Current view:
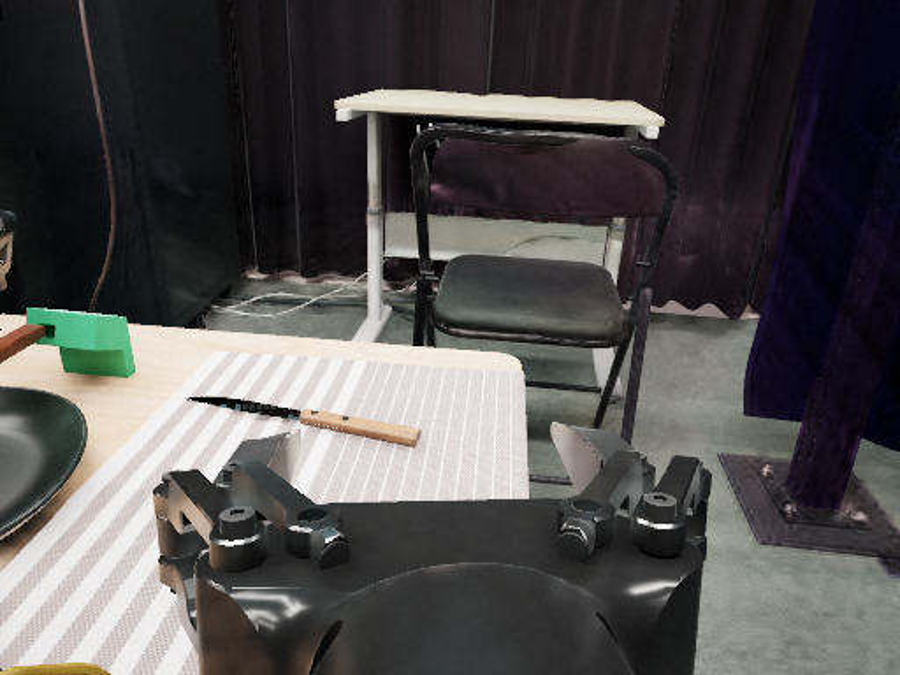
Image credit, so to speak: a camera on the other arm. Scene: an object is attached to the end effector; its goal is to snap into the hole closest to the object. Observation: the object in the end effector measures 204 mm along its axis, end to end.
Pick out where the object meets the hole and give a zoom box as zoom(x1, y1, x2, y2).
zoom(0, 210, 180, 390)
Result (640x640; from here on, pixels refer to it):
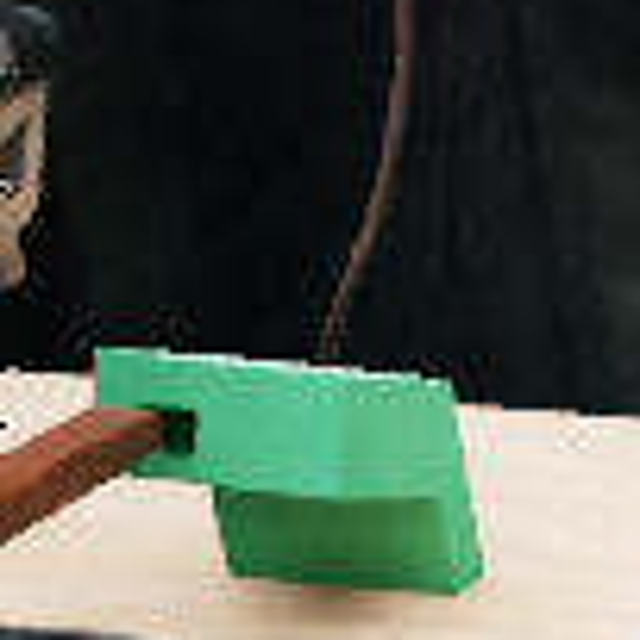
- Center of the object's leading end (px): (122, 427)
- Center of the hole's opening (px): (160, 430)
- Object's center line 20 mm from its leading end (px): (69, 458)
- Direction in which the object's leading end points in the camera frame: [-0.03, -0.34, 0.94]
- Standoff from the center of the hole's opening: 1.2 cm
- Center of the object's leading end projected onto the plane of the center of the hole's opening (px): (160, 428)
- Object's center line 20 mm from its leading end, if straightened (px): (56, 426)

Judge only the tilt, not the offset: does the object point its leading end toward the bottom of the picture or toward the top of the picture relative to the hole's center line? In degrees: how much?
20° up

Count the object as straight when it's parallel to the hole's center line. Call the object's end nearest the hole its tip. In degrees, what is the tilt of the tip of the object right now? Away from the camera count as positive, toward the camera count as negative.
+6°
